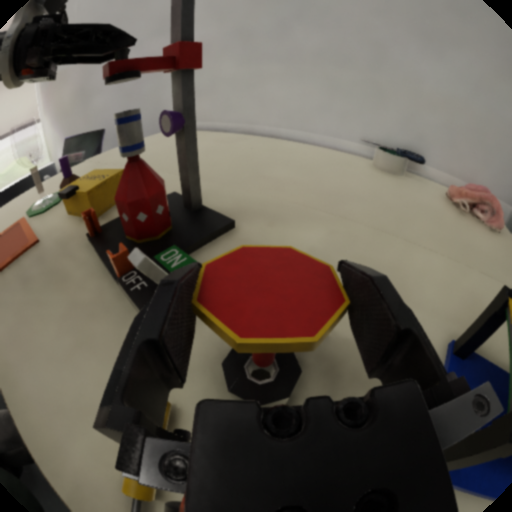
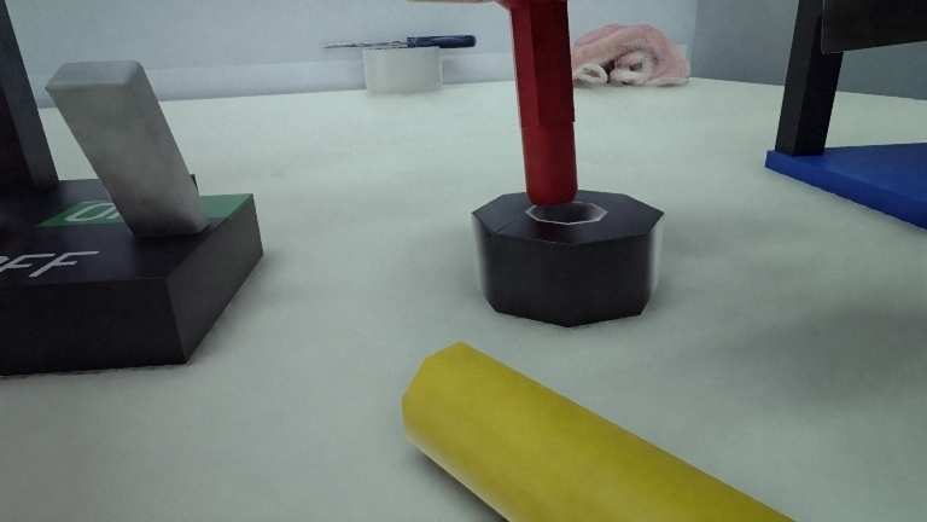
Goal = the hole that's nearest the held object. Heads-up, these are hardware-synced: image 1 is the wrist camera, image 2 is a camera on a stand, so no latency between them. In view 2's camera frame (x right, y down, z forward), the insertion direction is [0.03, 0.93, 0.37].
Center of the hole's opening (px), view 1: (261, 368)
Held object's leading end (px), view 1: (263, 360)
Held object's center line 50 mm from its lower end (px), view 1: (269, 298)
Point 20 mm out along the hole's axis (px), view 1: (263, 353)
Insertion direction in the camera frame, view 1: [-0.03, 0.77, 0.64]
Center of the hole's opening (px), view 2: (565, 211)
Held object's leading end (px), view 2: (553, 201)
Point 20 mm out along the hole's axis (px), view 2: (568, 130)
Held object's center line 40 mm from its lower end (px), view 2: (539, 35)
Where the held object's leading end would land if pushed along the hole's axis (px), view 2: (552, 207)
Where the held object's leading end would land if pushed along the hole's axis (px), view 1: (262, 361)
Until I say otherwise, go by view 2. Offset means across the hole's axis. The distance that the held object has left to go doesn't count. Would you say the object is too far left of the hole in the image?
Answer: Yes
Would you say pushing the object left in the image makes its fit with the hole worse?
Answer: Yes
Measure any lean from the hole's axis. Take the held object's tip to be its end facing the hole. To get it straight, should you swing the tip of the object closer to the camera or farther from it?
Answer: farther
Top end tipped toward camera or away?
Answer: away
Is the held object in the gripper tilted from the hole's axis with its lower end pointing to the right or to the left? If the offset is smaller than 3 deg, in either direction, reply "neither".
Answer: Right
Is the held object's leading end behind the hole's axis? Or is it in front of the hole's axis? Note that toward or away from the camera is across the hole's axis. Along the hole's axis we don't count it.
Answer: Behind
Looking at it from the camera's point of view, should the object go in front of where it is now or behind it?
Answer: front
